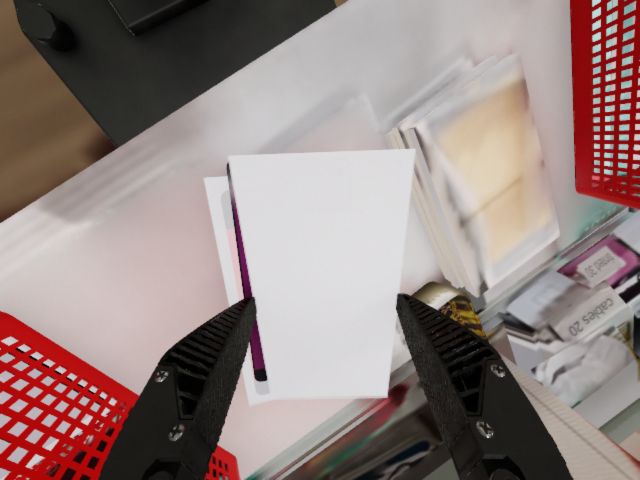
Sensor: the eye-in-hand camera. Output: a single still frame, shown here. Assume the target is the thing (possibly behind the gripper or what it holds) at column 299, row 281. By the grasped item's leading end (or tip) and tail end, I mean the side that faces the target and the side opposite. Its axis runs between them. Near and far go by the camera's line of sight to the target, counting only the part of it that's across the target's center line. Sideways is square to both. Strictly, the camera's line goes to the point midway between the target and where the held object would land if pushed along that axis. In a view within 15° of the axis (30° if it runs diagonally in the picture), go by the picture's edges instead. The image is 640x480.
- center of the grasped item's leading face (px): (325, 302)
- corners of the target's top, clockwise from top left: (224, 157), (353, 156), (348, 362), (254, 383)
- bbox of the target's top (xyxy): [224, 156, 353, 383]
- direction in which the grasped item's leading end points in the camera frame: [0.01, -0.39, 0.92]
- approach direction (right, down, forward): [-0.25, -0.29, 0.92]
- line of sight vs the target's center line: 28°
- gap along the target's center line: 22 mm
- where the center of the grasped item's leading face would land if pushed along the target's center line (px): (317, 286)
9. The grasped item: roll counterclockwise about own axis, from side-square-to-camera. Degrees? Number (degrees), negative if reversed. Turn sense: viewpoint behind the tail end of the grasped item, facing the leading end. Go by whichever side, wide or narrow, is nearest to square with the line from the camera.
0
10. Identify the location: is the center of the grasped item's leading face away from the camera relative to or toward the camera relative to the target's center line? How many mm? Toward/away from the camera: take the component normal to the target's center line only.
10 mm away
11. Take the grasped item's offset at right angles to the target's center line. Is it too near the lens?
No
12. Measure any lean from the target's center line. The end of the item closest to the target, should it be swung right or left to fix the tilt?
It should be swung left.
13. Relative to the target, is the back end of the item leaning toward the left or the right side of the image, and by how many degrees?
Toward the left side, 16 degrees
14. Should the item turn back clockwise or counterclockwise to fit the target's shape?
clockwise
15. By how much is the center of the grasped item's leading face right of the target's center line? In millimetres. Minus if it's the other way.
10
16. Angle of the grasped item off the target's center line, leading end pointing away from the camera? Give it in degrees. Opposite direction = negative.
0
